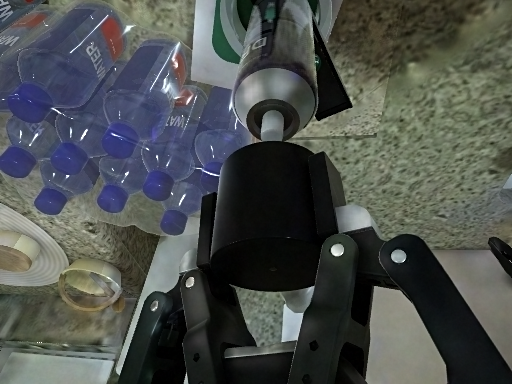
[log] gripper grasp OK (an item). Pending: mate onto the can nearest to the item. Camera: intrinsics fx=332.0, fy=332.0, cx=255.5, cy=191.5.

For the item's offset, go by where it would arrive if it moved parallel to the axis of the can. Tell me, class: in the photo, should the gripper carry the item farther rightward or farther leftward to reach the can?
It should carry it farther leftward.
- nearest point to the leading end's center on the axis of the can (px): (268,171)
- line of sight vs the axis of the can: 39°
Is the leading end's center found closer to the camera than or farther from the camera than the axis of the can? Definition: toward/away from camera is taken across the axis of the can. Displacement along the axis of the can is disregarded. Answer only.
farther
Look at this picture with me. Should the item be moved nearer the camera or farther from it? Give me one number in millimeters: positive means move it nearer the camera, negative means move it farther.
+4.6 mm
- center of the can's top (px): (271,138)
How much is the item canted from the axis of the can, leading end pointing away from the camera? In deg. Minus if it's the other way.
-4
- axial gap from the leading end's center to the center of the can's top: 2.53 cm
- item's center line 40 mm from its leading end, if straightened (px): (267,248)
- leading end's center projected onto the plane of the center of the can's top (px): (274,145)
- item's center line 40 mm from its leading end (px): (273,252)
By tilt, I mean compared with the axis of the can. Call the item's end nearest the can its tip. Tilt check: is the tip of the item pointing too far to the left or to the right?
left
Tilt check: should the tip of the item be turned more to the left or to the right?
right
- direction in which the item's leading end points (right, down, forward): [0.02, -0.80, 0.60]
